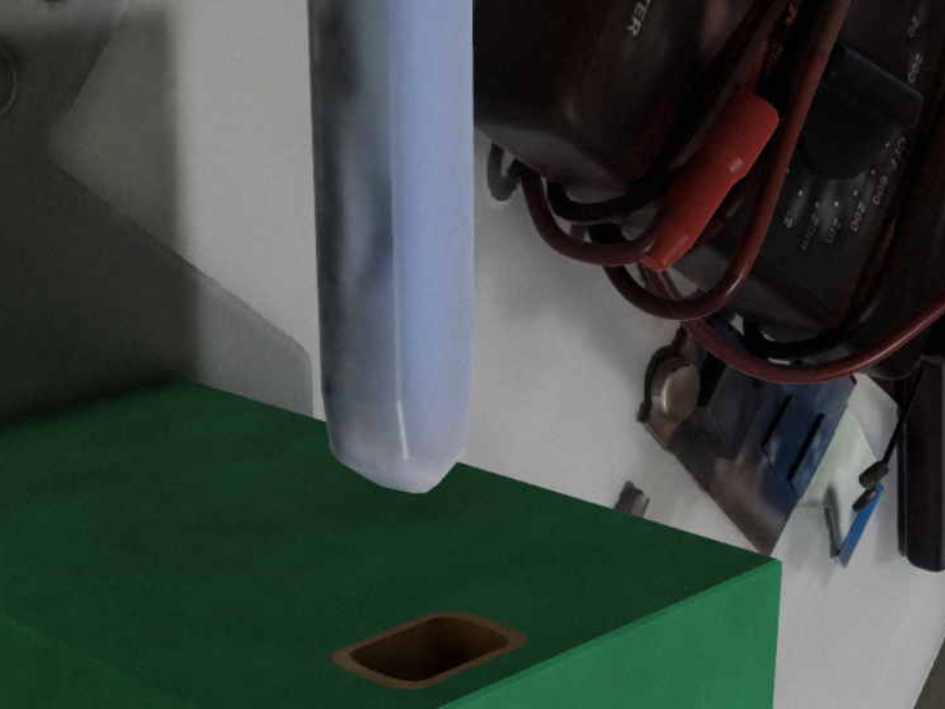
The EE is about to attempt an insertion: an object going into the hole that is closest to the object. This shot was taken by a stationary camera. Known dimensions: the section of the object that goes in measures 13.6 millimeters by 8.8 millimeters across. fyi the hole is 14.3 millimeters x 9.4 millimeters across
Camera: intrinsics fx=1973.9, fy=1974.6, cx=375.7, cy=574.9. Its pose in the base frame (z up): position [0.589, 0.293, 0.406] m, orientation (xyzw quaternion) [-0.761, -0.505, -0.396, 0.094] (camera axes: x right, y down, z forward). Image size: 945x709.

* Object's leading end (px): (404, 487)
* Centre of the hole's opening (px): (429, 648)
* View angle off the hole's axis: 66 degrees
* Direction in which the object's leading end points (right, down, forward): [0.03, 0.93, 0.36]
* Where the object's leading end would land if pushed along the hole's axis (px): (405, 650)

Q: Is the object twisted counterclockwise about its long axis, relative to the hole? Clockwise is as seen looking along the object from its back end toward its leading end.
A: Yes

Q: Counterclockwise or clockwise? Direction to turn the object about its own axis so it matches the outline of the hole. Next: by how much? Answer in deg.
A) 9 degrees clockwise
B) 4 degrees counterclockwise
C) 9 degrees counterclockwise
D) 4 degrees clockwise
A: A

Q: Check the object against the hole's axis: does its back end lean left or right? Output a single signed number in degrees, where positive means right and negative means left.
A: -1

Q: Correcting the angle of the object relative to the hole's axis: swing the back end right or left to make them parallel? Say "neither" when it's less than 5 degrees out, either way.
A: neither

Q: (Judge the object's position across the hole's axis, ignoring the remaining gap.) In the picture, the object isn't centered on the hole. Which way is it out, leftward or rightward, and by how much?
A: Leftward, 2 mm

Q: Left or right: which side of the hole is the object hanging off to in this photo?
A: left

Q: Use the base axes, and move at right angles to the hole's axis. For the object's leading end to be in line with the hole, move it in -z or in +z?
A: +z

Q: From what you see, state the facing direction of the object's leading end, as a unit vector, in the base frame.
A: [0.97, -0.22, 0.01]

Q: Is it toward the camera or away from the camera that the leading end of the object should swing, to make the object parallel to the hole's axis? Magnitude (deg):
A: 0 degrees

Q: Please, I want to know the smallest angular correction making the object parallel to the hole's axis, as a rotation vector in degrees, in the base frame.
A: [0, 1, 0]

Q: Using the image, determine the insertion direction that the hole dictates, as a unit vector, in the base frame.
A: [0.97, -0.23, 0.00]
